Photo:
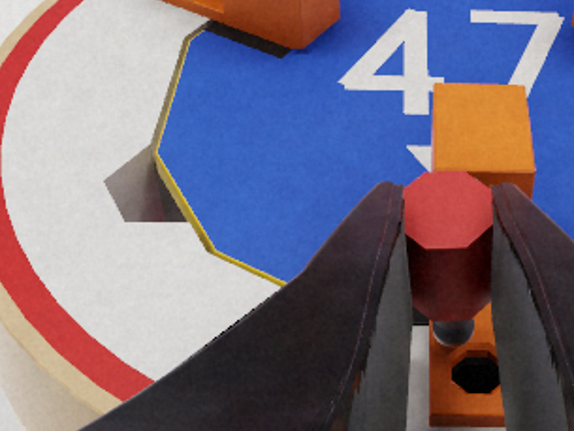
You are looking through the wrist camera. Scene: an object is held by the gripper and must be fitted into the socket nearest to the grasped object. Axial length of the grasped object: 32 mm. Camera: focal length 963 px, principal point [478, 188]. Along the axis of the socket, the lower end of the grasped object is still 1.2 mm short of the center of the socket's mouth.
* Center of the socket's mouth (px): [477, 368]
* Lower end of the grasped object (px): [454, 341]
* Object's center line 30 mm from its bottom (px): [445, 215]
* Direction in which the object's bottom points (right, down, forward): [0.02, 0.63, 0.77]
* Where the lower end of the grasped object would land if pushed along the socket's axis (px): [454, 346]
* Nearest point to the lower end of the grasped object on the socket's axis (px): [478, 363]
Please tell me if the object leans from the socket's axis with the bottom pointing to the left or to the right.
Right
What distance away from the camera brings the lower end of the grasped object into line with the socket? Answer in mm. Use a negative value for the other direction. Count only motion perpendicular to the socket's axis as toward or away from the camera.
-4
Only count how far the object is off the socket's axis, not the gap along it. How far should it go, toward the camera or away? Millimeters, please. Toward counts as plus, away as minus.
+4 mm
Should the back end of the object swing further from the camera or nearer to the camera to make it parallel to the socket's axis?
Further
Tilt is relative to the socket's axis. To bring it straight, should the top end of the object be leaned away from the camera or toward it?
Lean it 9 degrees away from the camera.
